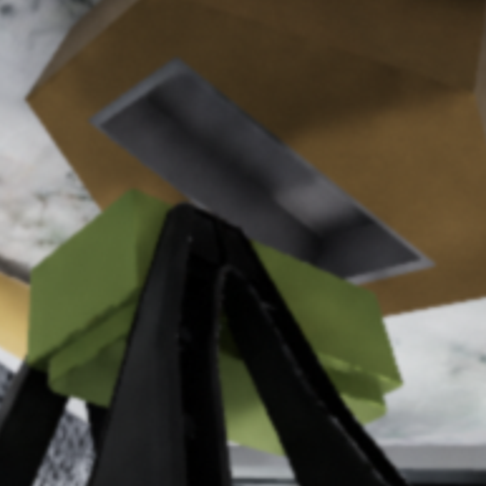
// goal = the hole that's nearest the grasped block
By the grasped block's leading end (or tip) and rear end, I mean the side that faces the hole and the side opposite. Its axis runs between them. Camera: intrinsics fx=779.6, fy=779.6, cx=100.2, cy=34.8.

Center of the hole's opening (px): (253, 189)
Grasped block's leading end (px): (208, 281)
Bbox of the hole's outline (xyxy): [98, 67, 422, 287]
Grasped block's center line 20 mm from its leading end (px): (222, 383)
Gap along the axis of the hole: 23.3 mm
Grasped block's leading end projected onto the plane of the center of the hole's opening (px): (242, 187)
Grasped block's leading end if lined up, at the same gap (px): (219, 283)
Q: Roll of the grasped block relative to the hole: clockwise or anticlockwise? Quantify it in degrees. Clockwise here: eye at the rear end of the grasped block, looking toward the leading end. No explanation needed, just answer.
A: Clockwise, 4°
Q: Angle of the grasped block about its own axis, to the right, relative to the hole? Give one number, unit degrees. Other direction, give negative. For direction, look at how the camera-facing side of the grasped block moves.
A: 4
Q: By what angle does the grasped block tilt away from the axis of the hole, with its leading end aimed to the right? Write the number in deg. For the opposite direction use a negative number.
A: -25
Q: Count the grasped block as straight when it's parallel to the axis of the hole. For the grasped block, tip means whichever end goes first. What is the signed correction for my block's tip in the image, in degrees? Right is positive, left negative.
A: 25°
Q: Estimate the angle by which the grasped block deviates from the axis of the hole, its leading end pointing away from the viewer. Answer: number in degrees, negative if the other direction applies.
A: 6
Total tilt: 26°
